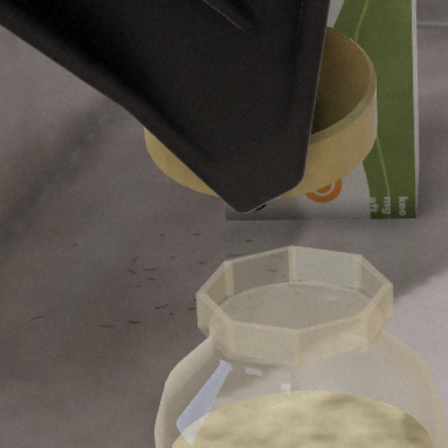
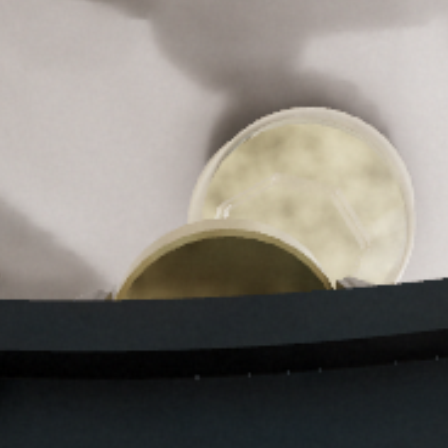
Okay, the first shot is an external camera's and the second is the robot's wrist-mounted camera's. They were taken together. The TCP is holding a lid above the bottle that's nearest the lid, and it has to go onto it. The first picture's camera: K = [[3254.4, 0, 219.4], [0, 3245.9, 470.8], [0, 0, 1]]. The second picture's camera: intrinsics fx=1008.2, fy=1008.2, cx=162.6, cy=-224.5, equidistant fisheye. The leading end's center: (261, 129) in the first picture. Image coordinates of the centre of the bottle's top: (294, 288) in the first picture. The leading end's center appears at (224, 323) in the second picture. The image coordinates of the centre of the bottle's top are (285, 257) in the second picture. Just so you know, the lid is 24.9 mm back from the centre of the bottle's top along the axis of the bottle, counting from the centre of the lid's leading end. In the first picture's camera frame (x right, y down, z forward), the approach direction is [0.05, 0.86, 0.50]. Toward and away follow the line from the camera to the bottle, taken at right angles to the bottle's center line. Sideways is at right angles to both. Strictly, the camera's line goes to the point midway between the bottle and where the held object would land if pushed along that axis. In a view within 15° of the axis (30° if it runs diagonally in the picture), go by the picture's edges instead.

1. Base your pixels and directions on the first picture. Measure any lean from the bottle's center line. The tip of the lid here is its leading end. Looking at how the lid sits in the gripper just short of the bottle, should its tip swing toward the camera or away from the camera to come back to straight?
Its tip should swing 12° toward the camera.
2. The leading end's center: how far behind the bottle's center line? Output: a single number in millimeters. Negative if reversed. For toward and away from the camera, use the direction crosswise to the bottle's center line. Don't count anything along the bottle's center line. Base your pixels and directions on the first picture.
7.5
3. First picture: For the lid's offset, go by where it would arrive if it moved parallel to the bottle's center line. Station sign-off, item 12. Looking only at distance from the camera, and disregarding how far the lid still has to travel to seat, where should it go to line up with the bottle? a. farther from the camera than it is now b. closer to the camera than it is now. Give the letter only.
b
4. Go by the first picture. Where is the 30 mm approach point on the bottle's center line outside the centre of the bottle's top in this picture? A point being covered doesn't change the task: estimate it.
(287, 117)
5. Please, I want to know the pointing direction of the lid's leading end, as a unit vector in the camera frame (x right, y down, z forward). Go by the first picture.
[0.05, 0.74, 0.67]
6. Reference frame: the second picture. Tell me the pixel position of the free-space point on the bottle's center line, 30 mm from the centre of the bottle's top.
(261, 305)
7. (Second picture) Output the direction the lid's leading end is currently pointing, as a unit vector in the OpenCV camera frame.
[0.03, 0.24, 0.97]
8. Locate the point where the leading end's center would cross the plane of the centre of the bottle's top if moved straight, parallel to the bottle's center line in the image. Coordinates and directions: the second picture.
(248, 283)
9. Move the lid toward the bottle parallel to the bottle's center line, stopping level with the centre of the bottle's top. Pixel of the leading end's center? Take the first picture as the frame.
(267, 269)
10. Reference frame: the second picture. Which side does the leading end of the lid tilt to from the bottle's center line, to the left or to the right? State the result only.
left
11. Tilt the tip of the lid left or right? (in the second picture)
Right
